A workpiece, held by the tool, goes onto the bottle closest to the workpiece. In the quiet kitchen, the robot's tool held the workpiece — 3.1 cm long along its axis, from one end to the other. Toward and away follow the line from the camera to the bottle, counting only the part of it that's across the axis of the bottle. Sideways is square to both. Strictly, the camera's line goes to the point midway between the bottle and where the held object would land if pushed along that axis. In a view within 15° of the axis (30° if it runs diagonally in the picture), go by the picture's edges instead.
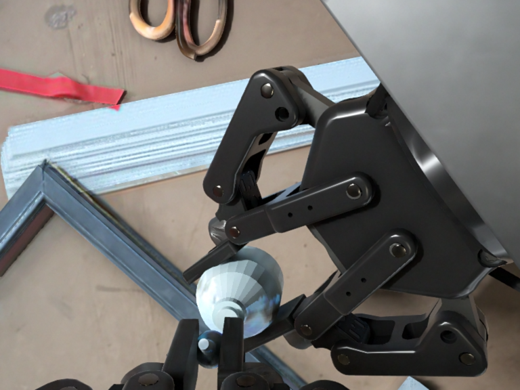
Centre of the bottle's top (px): [226, 320]
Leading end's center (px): [210, 349]
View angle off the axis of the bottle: 19 deg
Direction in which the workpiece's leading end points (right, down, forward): [-0.02, 0.38, 0.92]
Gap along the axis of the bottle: 15.0 mm
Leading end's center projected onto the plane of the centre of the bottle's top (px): [217, 334]

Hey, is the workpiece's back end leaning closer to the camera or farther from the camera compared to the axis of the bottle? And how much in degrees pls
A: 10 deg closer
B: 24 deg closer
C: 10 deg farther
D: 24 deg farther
B

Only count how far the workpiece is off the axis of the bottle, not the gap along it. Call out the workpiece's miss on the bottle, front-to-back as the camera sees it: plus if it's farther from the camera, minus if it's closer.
+6.7 mm
